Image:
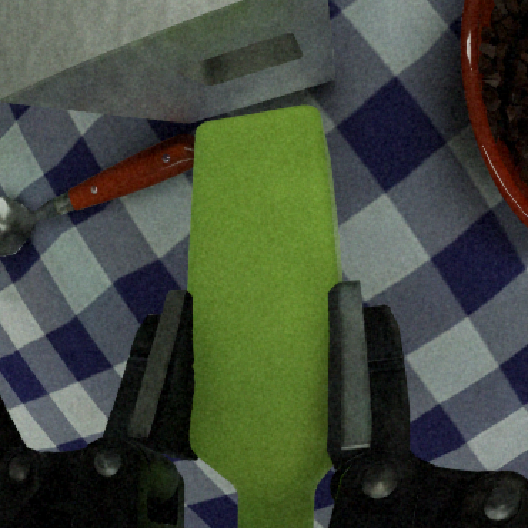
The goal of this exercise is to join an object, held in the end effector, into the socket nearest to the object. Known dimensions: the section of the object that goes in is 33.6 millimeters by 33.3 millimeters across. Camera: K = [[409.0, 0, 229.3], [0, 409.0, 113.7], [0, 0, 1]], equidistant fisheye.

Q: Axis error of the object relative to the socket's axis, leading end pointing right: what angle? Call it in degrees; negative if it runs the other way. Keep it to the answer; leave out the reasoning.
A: +10.9

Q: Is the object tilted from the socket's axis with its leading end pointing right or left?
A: right

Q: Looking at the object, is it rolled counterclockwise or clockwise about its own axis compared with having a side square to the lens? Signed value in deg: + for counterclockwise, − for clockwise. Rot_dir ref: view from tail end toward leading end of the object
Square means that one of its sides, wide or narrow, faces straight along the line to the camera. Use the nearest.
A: +12.2

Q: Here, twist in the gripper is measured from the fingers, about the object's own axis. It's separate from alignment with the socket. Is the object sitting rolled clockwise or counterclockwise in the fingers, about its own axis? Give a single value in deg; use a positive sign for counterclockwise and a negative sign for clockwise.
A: +1.2

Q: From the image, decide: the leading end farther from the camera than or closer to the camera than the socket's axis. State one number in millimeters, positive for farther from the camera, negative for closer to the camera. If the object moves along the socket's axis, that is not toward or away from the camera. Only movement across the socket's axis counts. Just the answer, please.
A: -2.6

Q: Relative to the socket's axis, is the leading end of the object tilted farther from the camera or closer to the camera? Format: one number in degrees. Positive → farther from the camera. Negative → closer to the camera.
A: +27.7

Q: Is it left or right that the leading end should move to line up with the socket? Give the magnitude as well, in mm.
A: left, 0.4 mm
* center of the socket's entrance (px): (245, 63)
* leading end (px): (267, 139)
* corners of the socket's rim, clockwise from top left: (171, 71), (292, 31), (304, 57), (210, 86)
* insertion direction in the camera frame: [-0.25, -0.96, 0.13]
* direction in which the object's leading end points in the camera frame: [0.01, -0.83, 0.55]
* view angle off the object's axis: 60.1°
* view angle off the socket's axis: 76.1°
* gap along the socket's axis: 24.2 mm
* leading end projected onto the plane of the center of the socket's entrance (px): (245, 60)
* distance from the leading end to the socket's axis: 2.6 mm
